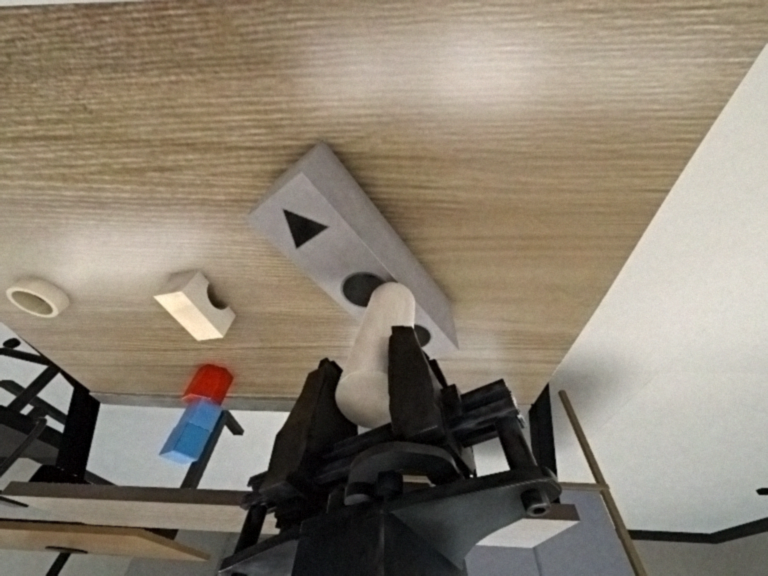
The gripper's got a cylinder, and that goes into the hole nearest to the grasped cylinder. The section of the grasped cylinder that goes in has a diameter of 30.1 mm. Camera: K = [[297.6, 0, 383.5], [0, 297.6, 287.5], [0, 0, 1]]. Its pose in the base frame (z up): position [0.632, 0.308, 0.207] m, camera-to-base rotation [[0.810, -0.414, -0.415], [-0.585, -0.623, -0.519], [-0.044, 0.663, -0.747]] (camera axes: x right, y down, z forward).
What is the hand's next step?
Tilt the cylinder's rear end 6 degrees right and 19 degrees away from the camera, pivoting on its leading end. Shift the cylinder 19.3 mm left. Then slide it straight in.
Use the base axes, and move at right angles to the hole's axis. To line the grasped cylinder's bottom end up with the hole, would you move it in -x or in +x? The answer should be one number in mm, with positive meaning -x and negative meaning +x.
14.5
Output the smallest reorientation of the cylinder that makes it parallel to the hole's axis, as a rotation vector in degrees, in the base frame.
[18, -7, 0]
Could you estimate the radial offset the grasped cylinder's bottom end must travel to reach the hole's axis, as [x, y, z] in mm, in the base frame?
[-14.5, 12.7, 0.0]
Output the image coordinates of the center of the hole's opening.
(365,291)
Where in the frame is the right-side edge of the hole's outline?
(387,293)
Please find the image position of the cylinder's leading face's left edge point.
(370,299)
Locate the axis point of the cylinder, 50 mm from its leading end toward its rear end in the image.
(383,343)
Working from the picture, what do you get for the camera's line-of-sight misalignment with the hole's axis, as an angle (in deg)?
43 degrees
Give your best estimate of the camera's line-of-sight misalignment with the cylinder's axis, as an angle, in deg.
26 degrees
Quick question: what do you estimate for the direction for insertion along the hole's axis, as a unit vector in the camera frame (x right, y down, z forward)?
[0.04, -0.66, 0.75]
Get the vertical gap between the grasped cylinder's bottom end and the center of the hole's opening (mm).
8.7 mm
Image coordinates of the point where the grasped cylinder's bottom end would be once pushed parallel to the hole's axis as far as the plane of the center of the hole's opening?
(392,293)
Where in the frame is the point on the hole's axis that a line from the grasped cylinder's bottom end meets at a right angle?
(363,299)
